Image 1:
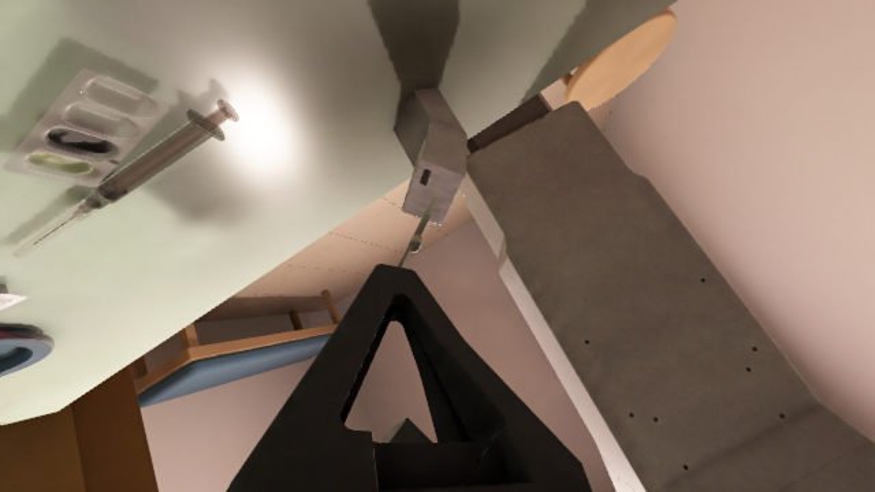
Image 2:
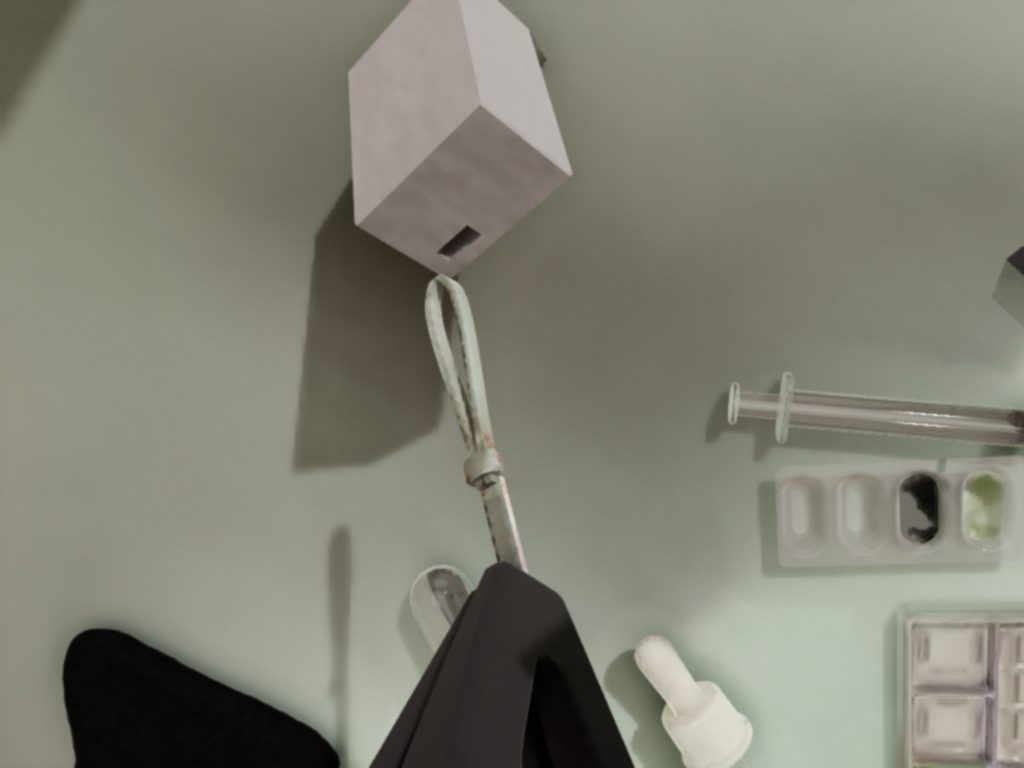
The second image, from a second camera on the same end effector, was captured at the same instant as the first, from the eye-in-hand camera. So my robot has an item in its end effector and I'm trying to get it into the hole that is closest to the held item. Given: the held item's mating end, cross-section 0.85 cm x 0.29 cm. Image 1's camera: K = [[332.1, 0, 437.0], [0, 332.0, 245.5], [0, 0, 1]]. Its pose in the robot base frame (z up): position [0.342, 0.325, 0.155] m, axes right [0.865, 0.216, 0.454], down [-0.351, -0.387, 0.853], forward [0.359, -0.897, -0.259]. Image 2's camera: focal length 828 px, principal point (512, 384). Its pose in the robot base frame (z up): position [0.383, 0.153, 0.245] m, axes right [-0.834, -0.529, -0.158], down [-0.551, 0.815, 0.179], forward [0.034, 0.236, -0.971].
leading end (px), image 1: (435, 198)
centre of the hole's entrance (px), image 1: (425, 177)
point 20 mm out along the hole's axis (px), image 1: (421, 196)
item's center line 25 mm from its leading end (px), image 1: (423, 223)
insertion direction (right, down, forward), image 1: [0.08, -0.64, 0.76]
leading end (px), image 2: (439, 280)
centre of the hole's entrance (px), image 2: (458, 243)
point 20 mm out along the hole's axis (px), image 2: (469, 312)
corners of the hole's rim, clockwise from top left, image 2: (436, 252), (467, 225), (481, 234), (450, 261)
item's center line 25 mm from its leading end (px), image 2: (466, 390)
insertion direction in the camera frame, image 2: [-0.14, -0.78, 0.61]
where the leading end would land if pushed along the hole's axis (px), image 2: (432, 225)
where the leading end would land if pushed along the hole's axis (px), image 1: (438, 182)
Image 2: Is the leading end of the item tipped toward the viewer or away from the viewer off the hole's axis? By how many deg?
8° toward
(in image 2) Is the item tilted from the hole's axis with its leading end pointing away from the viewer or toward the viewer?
toward
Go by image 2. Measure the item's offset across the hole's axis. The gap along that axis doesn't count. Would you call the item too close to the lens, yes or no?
Yes
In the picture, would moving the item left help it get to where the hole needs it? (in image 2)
No
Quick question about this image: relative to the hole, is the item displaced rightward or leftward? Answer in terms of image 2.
It's displaced leftward.
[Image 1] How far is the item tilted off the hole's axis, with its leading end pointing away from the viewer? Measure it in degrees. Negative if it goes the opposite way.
3
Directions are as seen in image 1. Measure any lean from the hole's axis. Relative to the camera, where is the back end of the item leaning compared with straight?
Toward the camera
